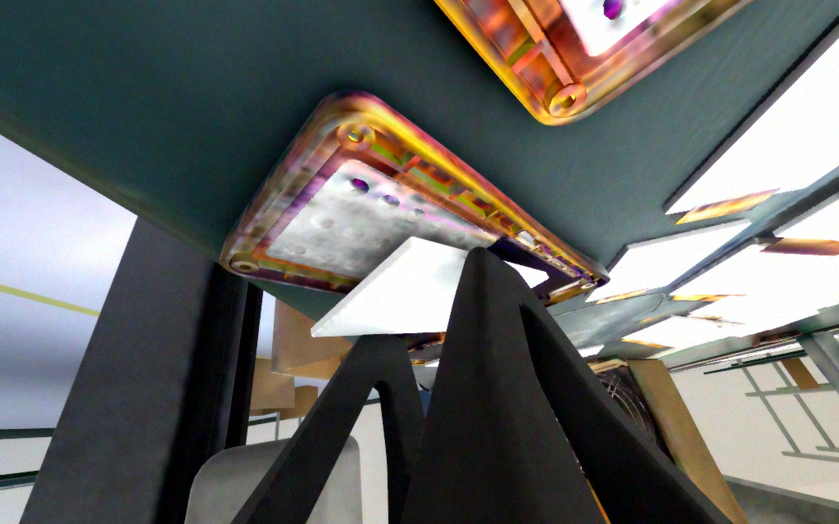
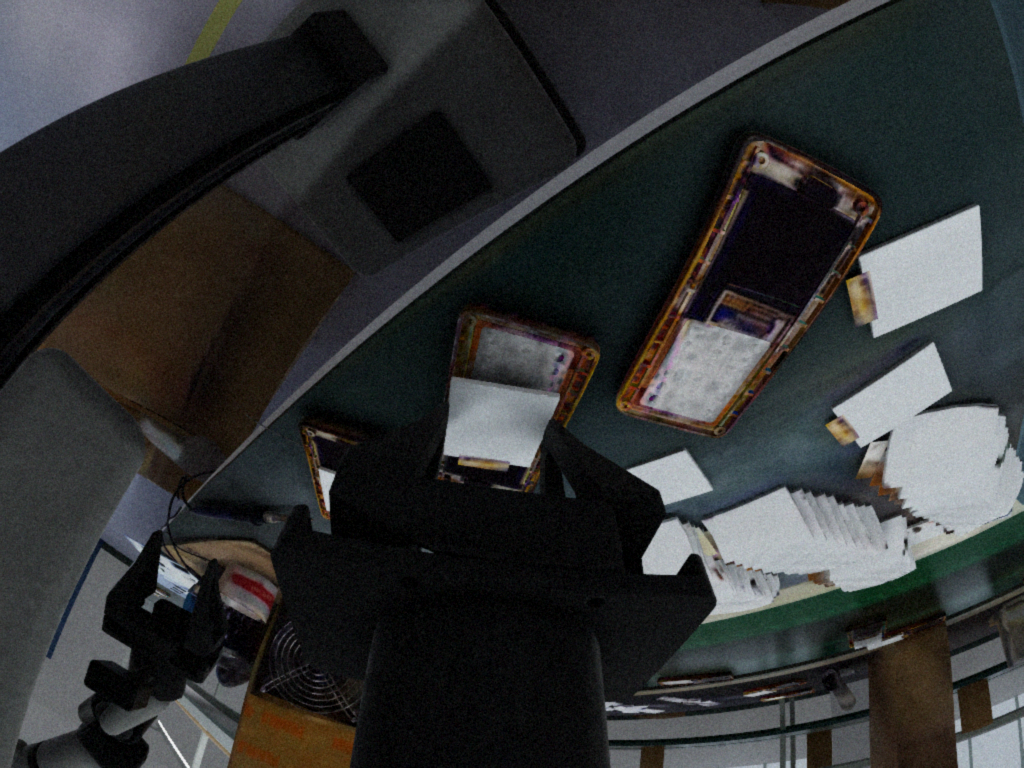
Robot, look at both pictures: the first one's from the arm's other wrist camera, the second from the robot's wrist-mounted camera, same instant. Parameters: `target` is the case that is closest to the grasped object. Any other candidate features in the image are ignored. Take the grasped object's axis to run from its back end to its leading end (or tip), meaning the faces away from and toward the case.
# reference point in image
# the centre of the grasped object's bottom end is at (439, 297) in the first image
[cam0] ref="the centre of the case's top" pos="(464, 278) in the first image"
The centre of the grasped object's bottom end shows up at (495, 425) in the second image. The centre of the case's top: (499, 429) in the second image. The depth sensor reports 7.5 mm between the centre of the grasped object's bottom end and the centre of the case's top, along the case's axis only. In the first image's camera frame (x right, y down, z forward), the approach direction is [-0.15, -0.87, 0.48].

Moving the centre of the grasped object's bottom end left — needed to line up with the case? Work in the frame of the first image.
No
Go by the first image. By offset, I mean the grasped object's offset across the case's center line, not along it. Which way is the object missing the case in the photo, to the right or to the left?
It's missing it to the left.
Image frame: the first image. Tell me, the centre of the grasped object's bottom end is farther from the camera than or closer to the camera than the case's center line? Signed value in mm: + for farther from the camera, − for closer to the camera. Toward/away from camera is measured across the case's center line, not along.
-8
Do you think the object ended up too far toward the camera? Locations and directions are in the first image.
Yes
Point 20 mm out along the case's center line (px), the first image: (480, 341)
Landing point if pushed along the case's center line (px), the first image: (435, 273)
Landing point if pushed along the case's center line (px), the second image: (498, 412)
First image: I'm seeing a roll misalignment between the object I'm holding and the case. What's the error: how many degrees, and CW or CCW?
2° CCW
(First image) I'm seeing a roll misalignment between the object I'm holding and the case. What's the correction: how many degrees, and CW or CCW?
2° CW
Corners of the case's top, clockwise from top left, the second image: (456, 304), (606, 345), (526, 507), (428, 482)
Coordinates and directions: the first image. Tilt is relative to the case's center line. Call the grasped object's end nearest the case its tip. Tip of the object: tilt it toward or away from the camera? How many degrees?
Away, 2°
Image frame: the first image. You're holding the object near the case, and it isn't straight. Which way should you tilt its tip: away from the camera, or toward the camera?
away
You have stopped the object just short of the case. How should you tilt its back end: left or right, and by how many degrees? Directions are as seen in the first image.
Left, 8°
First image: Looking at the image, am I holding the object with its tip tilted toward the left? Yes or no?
Yes
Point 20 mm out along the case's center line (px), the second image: (491, 465)
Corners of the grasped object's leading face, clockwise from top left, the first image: (309, 328), (410, 234), (546, 271), (453, 325)
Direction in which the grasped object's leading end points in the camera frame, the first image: [-0.29, -0.84, 0.46]
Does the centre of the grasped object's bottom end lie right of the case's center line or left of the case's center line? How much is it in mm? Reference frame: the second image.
Left, 2 mm
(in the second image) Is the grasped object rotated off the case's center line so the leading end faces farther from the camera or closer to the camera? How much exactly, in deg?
Closer, 6°
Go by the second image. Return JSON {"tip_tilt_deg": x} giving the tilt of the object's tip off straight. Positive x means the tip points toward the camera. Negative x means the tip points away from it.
{"tip_tilt_deg": 6}
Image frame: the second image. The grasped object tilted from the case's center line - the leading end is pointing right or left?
Left
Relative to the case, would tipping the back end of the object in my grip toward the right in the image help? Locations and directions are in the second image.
No
